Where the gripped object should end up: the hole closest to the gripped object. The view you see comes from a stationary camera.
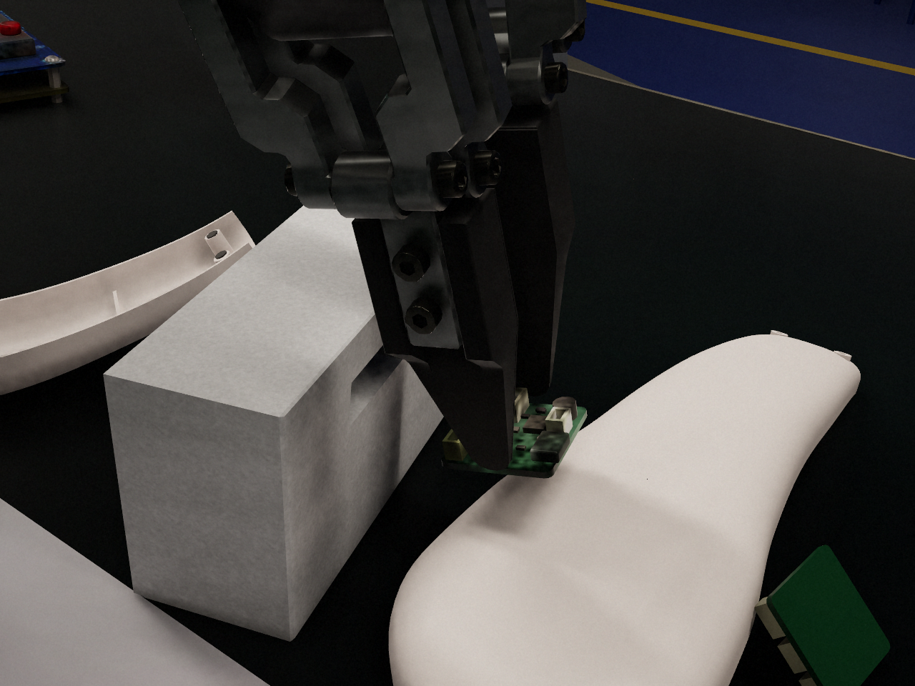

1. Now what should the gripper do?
Tilt the gripped object's rear end 8° toward the bottom of the picture and 9° to the far side, pivoting on its leading end. Move the gripped object 6.5 mm toward the top of the picture and 3.8 mm to the far side. Then slide it straight in.

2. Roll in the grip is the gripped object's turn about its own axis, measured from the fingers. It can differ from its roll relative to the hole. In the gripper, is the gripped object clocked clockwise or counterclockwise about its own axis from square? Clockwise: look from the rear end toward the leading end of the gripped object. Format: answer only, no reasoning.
clockwise
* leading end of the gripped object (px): (461, 423)
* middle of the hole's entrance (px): (377, 371)
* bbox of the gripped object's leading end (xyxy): [437, 384, 484, 465]
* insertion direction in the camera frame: [-0.94, -0.20, 0.28]
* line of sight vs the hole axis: 70°
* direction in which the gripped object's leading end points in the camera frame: [-0.91, -0.05, 0.41]
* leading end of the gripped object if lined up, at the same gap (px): (473, 393)
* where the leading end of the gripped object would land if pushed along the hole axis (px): (364, 400)
